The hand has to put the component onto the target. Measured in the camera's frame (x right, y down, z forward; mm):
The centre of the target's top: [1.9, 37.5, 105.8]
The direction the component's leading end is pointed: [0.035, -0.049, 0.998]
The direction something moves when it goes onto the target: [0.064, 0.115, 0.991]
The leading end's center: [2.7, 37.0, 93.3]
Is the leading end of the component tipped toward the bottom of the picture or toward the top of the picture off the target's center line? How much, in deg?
up, 9°
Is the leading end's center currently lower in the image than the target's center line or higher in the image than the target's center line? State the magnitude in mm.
lower, 0.9 mm
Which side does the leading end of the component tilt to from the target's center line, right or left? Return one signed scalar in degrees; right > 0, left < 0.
-2
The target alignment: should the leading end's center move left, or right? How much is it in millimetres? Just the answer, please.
left, 1.6 mm
